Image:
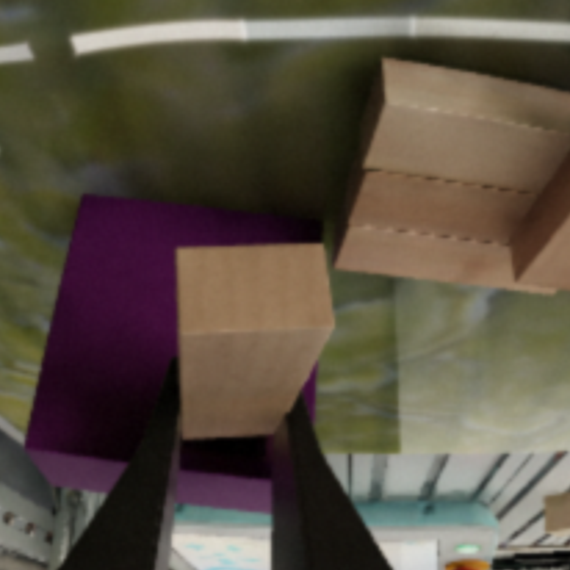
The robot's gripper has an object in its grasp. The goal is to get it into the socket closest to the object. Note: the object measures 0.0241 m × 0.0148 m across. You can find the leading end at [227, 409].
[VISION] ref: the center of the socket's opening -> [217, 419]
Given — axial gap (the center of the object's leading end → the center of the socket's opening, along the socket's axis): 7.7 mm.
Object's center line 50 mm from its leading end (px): [242, 340]
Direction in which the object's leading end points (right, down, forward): [-0.02, 0.42, 0.91]
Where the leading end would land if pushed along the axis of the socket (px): [225, 418]
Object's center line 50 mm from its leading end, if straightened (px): [244, 324]
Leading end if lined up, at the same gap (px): [219, 410]
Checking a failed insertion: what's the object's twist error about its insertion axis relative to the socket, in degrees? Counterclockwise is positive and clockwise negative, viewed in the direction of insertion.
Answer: 10°
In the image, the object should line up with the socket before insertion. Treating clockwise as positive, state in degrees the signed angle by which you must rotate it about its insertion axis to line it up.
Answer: +10°
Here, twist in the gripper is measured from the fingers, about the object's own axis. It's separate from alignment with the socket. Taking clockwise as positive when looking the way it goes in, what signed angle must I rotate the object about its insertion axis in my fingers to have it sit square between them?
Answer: 6°
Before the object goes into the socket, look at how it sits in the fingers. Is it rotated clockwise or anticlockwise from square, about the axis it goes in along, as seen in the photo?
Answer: It's rotated anticlockwise from square.
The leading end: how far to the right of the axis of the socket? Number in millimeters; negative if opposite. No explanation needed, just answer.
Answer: 2
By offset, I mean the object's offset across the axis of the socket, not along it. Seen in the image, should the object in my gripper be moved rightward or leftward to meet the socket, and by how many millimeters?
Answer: Leftward, 2 mm
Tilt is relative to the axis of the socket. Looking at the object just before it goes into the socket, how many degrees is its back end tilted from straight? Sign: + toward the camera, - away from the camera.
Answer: +4°
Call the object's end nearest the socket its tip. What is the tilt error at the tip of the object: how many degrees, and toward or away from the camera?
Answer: 4° away from the camera
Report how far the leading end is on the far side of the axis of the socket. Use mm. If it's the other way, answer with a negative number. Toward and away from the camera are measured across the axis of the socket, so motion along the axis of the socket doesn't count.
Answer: 1
